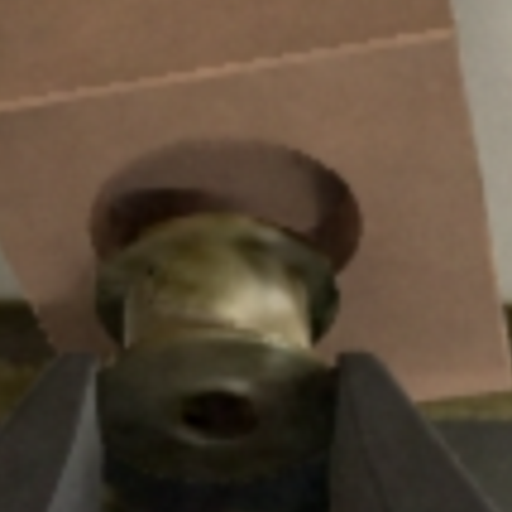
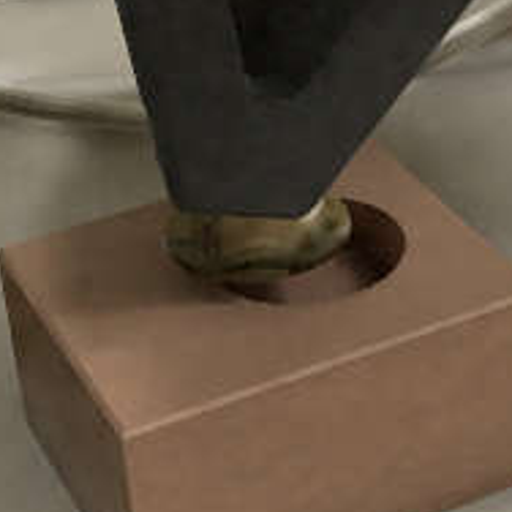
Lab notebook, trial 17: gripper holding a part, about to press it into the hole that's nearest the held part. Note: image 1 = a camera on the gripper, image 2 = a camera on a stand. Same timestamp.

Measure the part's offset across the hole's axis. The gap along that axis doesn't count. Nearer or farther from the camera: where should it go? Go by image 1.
nearer
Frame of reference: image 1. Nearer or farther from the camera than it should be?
farther
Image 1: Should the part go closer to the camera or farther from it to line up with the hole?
Closer
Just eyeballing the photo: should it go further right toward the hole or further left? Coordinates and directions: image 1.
It should go further right.
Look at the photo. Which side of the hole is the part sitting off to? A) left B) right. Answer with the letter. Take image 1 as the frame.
A
